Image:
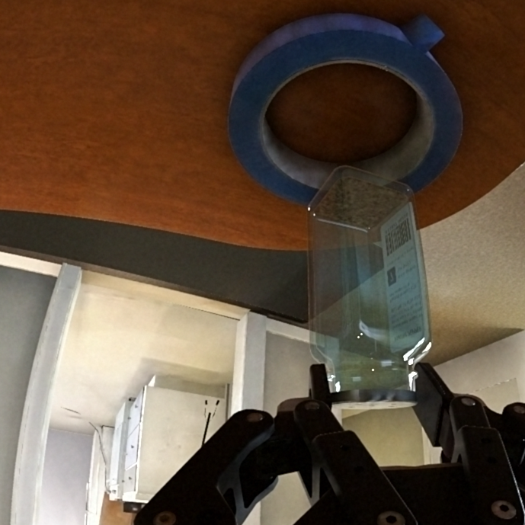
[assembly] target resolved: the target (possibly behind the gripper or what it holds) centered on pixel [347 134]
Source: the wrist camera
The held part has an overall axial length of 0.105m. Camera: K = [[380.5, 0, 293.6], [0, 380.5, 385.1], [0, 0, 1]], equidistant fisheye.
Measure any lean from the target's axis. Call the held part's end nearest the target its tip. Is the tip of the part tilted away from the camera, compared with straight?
No

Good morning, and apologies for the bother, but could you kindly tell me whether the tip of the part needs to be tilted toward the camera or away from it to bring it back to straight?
Away

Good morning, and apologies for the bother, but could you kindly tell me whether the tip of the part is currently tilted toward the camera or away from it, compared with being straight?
Toward

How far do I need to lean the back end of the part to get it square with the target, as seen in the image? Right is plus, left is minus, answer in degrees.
2°

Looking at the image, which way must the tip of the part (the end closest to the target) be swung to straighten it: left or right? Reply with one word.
left

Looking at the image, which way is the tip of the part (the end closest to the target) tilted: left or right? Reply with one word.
right

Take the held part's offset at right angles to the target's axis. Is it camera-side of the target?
No.

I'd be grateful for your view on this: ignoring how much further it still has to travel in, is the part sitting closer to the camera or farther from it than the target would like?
farther

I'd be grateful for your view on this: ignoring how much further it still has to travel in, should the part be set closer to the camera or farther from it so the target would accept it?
closer

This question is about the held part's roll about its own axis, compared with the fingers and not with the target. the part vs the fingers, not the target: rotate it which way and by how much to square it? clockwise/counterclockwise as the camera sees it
counterclockwise, 21°

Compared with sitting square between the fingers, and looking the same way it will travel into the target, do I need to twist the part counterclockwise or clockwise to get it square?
counterclockwise

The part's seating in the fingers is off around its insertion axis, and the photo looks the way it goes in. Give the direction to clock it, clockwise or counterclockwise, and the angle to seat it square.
counterclockwise, 21°
